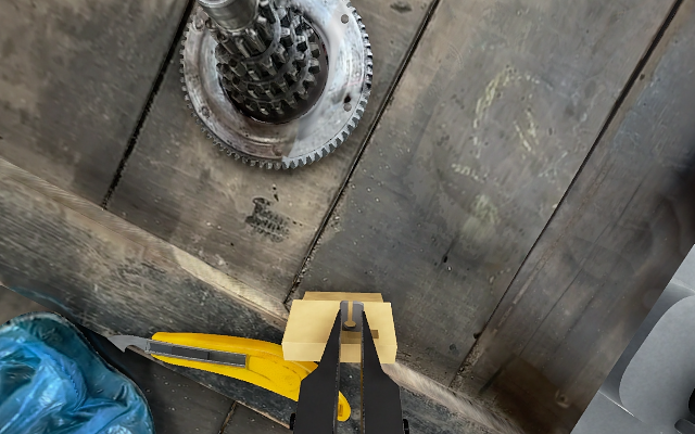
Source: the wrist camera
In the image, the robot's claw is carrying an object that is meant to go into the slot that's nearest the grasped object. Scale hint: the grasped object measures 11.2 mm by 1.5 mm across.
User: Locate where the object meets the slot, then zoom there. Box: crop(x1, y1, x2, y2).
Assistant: crop(300, 250, 410, 360)
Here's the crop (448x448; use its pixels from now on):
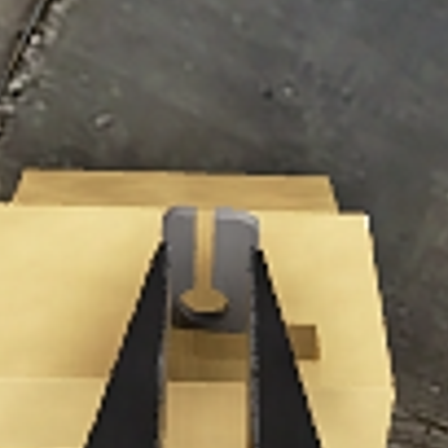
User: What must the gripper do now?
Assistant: Twist the object 4° counterclockwise, as seen from its rear end. Shift the object 6 mm right. Then push it straight in.
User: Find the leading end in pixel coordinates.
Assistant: (209, 327)
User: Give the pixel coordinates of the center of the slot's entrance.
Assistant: (255, 340)
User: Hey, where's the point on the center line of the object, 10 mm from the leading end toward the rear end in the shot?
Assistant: (210, 268)
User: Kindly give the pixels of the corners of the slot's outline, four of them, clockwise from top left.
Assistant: (193, 320), (317, 323), (320, 362), (192, 358)
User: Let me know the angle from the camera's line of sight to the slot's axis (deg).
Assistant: 39°
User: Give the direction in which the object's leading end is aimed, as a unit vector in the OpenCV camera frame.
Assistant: [0.00, 0.88, 0.48]
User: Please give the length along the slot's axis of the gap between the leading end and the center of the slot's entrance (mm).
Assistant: 1 mm
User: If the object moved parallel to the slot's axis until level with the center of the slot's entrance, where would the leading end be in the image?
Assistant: (208, 334)
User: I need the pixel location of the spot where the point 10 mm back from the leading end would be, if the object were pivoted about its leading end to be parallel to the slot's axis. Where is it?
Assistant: (211, 268)
